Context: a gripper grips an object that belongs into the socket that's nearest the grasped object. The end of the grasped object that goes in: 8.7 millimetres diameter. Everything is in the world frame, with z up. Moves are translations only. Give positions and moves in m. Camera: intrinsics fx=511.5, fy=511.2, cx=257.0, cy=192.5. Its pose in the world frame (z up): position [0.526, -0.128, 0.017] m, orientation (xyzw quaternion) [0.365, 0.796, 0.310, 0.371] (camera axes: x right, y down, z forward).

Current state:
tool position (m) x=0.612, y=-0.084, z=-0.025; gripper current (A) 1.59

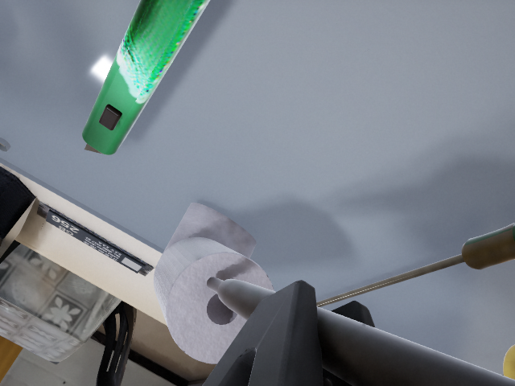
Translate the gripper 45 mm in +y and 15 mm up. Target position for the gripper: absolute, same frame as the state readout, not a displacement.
x=0.612, y=-0.039, z=-0.010
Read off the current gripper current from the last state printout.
1.59 A
